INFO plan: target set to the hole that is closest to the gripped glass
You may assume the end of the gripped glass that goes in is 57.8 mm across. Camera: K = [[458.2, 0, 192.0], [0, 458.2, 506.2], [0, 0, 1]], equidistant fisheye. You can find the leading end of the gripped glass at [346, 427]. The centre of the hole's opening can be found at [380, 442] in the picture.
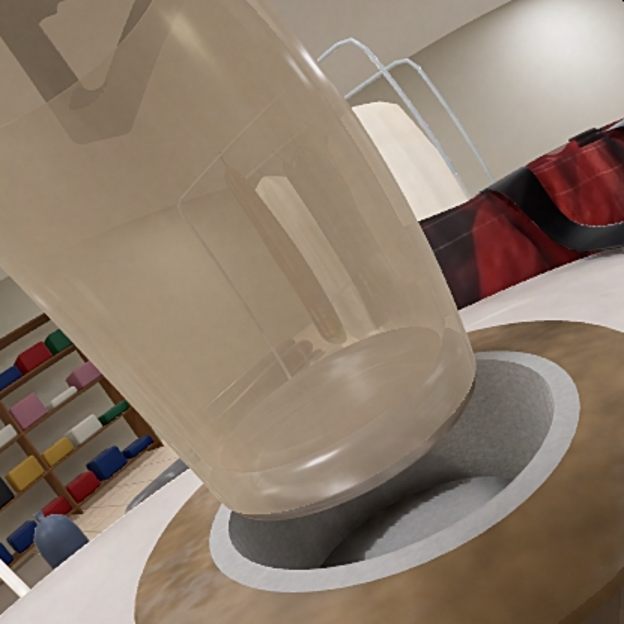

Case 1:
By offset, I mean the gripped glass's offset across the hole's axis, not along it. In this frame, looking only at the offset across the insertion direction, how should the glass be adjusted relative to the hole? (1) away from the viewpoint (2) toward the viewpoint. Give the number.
2

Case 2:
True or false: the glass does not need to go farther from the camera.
True

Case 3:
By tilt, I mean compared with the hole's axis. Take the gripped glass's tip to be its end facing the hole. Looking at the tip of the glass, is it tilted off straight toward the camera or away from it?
Away

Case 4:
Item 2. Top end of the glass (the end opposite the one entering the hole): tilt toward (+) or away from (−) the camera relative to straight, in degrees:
3°
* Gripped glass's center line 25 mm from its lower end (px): [272, 310]
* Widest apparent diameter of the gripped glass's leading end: 280 px
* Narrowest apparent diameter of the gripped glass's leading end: 114 px
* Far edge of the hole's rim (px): [353, 398]
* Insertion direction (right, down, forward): [0.55, 0.78, 0.30]
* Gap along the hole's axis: 1.5 mm
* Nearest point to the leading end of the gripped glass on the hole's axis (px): [376, 435]
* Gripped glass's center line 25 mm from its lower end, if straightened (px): [277, 307]
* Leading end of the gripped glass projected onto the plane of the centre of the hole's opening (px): [350, 434]
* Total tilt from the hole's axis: 4 deg
